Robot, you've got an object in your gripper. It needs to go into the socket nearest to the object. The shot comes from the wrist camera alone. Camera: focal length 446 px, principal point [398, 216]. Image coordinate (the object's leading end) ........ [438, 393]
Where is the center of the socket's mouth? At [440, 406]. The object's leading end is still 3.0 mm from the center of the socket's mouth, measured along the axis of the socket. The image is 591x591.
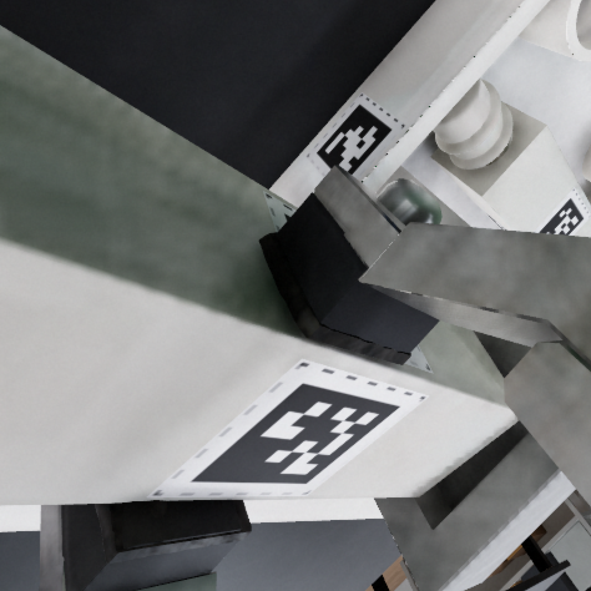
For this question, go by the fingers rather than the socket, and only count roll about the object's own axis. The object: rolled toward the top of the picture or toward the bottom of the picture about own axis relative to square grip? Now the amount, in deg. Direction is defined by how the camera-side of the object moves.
Down, 8 deg

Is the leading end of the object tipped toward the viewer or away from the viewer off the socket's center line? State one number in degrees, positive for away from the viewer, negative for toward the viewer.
-2

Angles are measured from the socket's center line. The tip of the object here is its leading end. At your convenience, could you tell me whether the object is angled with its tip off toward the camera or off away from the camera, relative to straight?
Toward

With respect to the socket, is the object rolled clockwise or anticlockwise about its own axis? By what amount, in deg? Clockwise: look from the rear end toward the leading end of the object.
Clockwise, 8 deg
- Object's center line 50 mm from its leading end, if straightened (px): [276, 350]
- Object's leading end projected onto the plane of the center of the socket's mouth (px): [444, 395]
